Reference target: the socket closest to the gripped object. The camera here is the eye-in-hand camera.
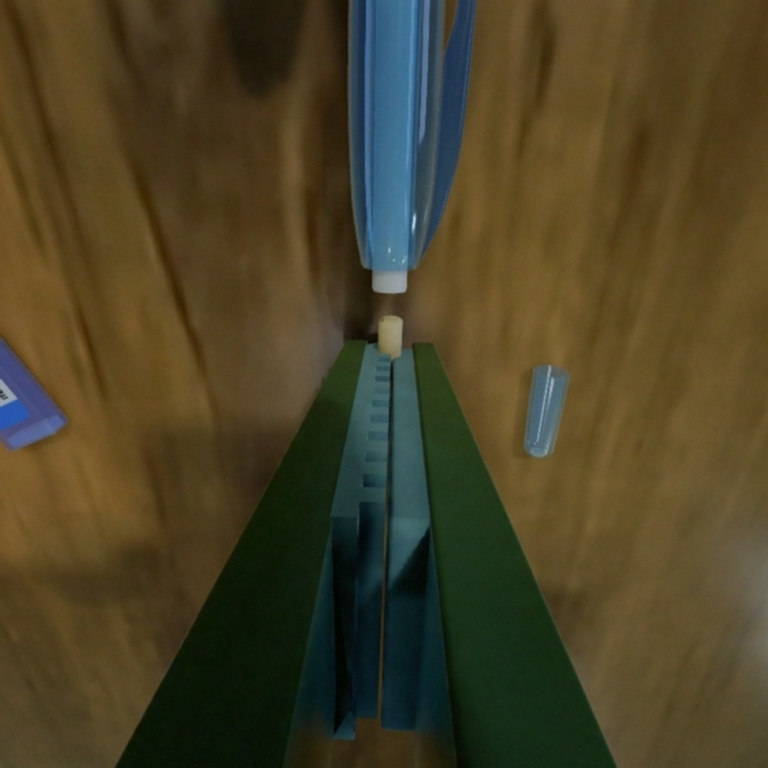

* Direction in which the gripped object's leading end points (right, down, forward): [0.03, -0.90, -0.44]
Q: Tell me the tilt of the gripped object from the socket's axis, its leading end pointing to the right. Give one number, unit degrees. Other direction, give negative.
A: 1
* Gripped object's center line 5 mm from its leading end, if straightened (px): (389, 351)
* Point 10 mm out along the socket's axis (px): (387, 366)
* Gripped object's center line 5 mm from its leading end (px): (389, 350)
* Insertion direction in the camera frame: [0.02, -0.94, -0.35]
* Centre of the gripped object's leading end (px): (390, 318)
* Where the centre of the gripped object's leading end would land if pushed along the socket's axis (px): (391, 279)
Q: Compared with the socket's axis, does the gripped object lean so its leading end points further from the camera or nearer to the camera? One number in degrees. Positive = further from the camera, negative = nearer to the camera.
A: -6
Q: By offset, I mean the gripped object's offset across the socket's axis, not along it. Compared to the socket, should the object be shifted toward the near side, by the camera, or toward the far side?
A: Toward the near side, 9.5 mm.
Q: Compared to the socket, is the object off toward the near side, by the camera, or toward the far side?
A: Toward the far side, 9.5 mm.
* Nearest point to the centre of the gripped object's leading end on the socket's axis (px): (388, 334)
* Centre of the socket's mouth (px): (389, 290)
